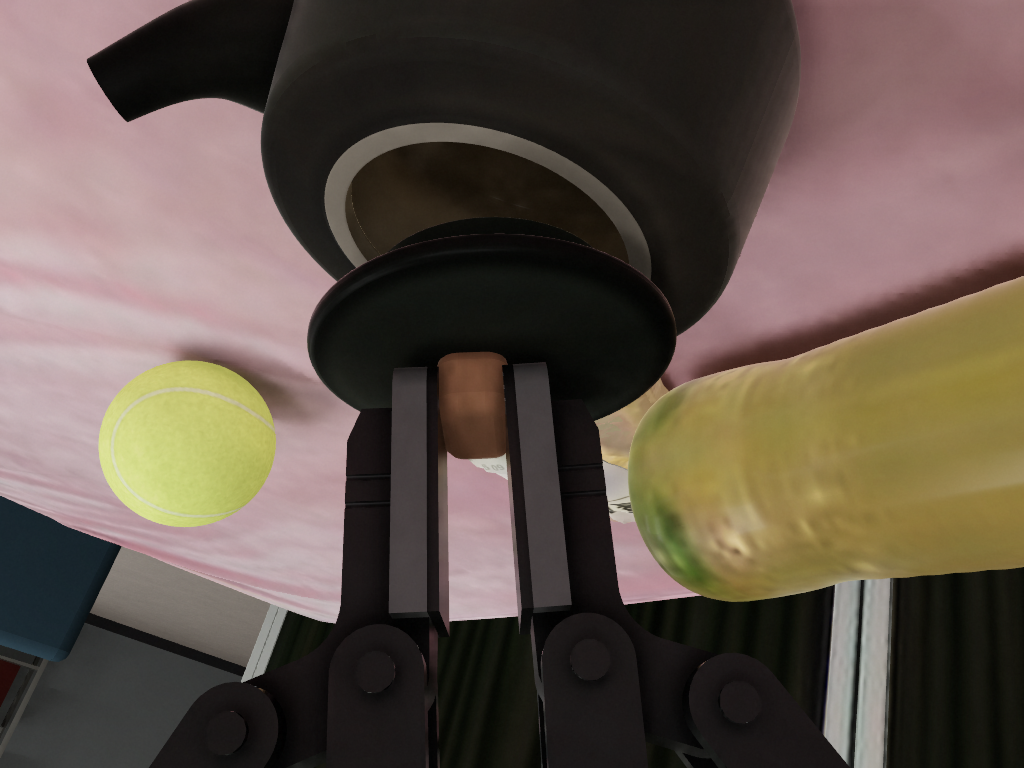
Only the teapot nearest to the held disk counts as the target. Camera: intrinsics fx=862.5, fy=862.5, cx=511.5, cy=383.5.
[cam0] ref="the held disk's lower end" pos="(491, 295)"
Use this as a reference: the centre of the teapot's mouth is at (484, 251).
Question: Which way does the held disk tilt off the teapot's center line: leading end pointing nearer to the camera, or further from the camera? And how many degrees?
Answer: Further, 3°
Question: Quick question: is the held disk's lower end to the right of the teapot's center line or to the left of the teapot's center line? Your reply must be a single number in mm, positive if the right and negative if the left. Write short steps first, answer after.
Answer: Leading end at (491, 295), teapot at (484, 251)
Gap along the axis ≈ 7.0 mm
Pushed straight in, it lands at (501, 263)
Its miss has a component of 19.7 px to the right
Scale that way ≈ 5.72 px/mm
Offset = 19.7 / 5.72 = 3.4 mm
Answer: 3.4
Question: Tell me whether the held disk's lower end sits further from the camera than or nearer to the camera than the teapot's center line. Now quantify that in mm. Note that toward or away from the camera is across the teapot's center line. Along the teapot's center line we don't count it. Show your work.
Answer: Leading end at (491, 295), teapot at (484, 251)
Gap along the axis ≈ 7.0 mm
Pushed straight in, it lands at (501, 263)
Its miss has a component of 6.4 px further from the camera
Scale that way ≈ 3.36 px/mm
Offset = 6.4 / 3.36 = 1.9 mm
Answer: Further, 1.9 mm
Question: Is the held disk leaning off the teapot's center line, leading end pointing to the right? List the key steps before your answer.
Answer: Leading end at (491, 295)
20 mm back along its center line: (494, 397)
If it were straight, that would be at (460, 394)
The difference has a component of 32.9 px to the right
At about 6.2 px/mm, that's 32.9 / 6.2 = 5.3 mm
Its back end leans asin(5.3 / 20) = 15° that way, so its leading end points to the left
Answer: No
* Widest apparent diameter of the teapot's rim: 295 px
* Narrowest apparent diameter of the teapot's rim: 175 px
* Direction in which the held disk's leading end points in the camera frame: [-0.03, -0.87, 0.49]
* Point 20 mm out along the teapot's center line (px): (453, 346)
